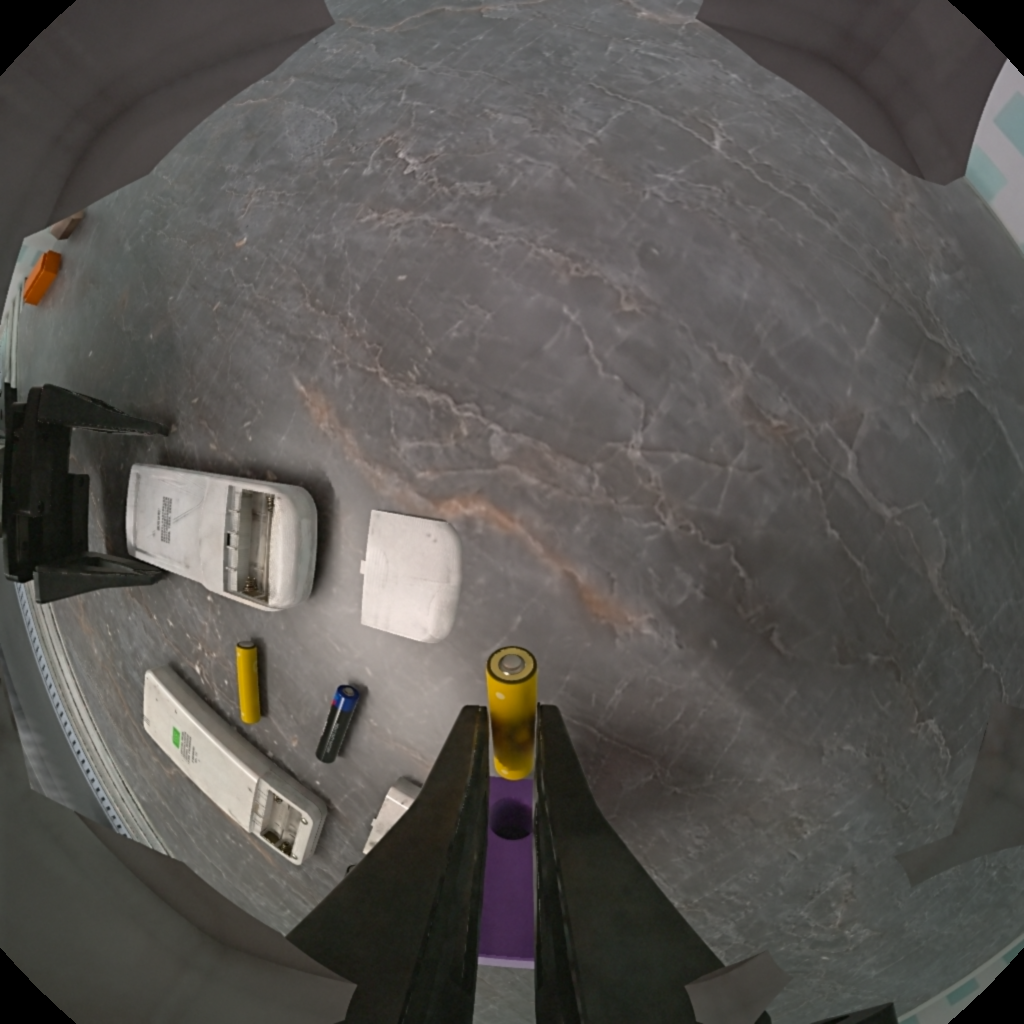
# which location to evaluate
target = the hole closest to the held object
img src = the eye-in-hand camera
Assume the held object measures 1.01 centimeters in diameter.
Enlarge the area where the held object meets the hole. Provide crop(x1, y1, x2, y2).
crop(370, 600, 620, 850)
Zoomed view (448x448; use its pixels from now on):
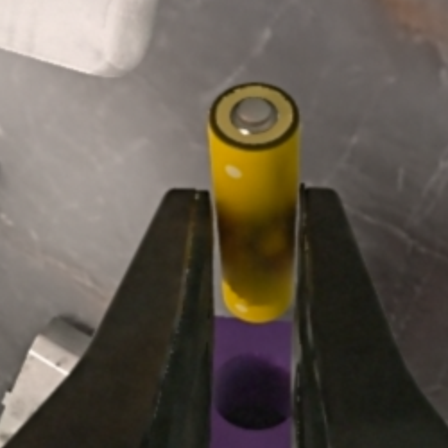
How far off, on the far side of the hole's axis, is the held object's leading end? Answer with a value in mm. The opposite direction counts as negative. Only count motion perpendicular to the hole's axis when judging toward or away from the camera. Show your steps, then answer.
Leading end at (258, 296), hole at (255, 390)
Gap along the axis ≈ 24.9 mm
Pushed straight in, it lands at (256, 363)
Its miss has a component of 26.8 px away from the camera
Scale that way ≈ 5.15 px/mm
Offset = 26.8 / 5.15 = 5.2 mm
Final answer: 5.2
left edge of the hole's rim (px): (210, 388)
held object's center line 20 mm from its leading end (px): (256, 225)
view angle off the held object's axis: 28 degrees
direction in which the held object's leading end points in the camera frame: [0.01, 0.86, 0.51]
